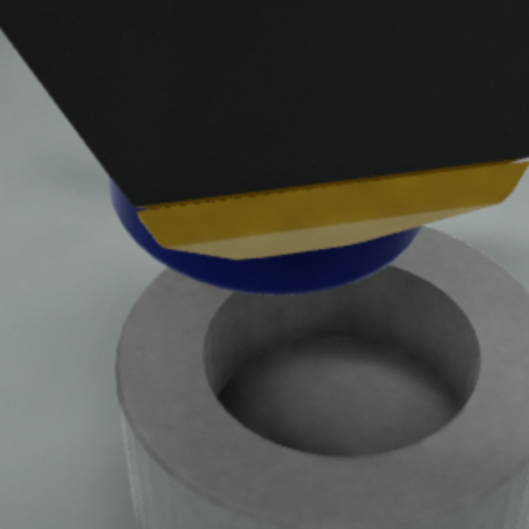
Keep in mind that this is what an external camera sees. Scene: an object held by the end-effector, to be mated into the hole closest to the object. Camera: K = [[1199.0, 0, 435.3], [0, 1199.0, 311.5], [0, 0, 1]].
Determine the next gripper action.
Tilt the object's tail end 3 deg left, pivoting on its leading end. Shift the object 11 mm right and 2 mm away from the camera. Then guide it straight in.

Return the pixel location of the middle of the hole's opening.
(343,349)

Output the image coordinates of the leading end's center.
(272,194)

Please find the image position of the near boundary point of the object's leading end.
(266,302)

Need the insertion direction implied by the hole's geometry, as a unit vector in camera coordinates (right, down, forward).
[-0.09, 0.72, 0.69]

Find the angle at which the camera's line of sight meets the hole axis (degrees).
45 deg

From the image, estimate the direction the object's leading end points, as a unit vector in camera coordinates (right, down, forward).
[-0.13, 0.71, 0.69]

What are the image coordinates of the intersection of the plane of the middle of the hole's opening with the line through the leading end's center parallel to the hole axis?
(273,358)

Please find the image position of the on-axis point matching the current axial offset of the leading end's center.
(350,186)
